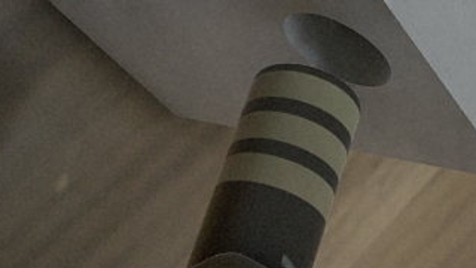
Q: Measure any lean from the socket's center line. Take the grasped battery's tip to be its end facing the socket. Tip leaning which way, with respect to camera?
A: Away from the camera.

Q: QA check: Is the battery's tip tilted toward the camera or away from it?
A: The tip is tilted 9° away from the camera.

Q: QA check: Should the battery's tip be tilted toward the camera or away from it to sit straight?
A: The tip should be tilted 9° toward the camera.

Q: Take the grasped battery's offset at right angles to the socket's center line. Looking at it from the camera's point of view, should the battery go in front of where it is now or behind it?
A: behind

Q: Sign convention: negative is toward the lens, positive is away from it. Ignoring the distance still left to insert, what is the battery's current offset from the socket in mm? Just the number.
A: -2.3

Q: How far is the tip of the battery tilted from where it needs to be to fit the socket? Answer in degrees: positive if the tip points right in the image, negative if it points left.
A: -10°

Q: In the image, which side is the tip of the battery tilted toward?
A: Left

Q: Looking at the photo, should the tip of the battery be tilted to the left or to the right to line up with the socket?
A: To the right.
